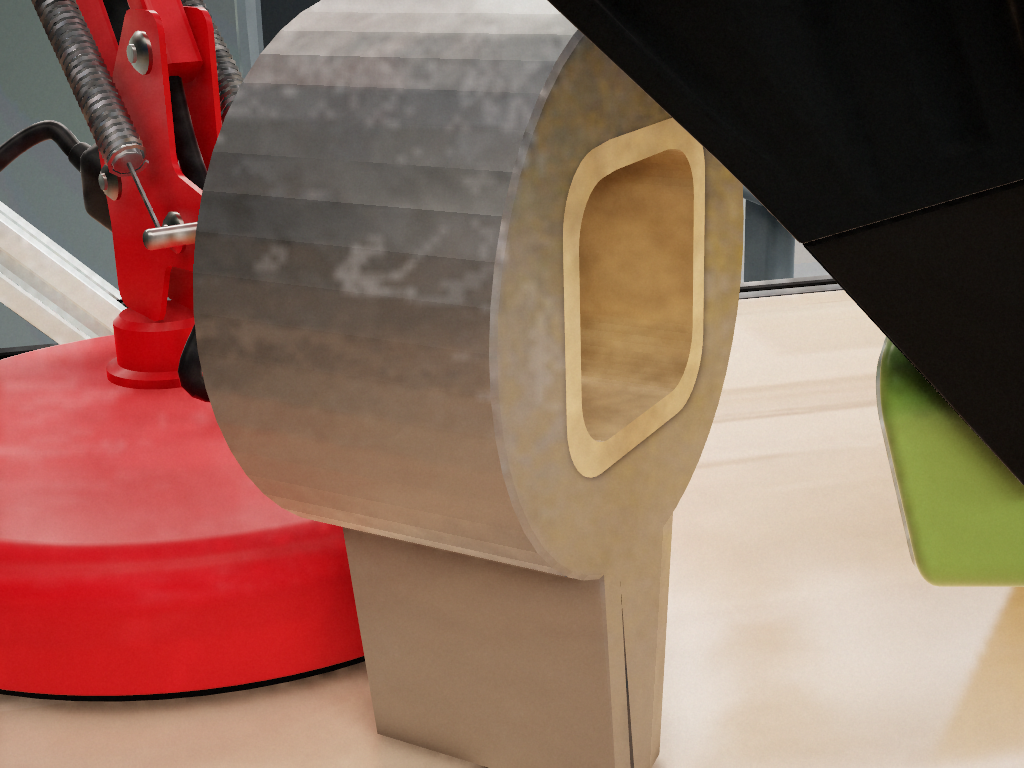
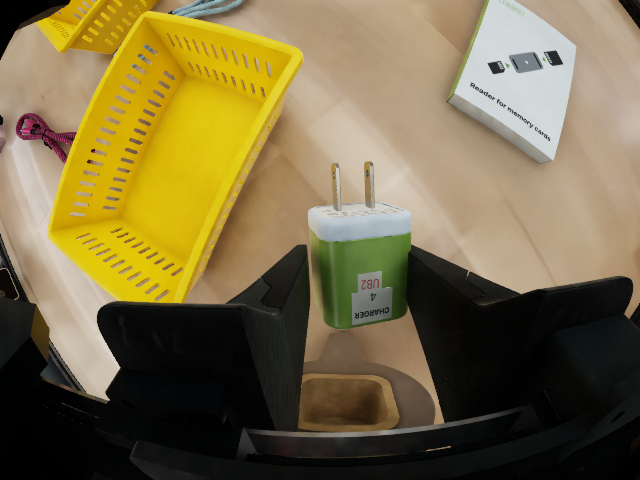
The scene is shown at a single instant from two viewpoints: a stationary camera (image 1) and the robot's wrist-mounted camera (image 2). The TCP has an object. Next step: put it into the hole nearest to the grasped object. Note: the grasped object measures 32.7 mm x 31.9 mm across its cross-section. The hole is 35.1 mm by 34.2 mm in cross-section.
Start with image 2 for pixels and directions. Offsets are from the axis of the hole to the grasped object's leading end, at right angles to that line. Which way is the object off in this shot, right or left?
It's off to the right.

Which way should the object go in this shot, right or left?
It should go left.

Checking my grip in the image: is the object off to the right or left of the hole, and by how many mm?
Right, 4.5 mm

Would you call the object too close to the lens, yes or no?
No

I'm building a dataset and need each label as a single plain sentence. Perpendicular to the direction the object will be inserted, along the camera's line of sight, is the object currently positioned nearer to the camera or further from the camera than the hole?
It is positioned further from the camera.

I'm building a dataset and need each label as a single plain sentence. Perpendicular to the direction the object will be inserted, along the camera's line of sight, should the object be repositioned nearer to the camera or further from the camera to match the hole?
It should be repositioned nearer to the camera.

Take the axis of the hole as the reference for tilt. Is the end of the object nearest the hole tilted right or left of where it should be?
right

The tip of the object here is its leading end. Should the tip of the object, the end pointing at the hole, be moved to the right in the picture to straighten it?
No

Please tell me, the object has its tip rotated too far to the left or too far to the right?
Too far to the right.

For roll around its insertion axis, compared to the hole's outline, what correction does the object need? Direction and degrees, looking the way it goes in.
Clockwise 15.2°

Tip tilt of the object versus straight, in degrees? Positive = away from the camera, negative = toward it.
+11.1°

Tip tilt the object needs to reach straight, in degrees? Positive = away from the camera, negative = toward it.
-11.1°
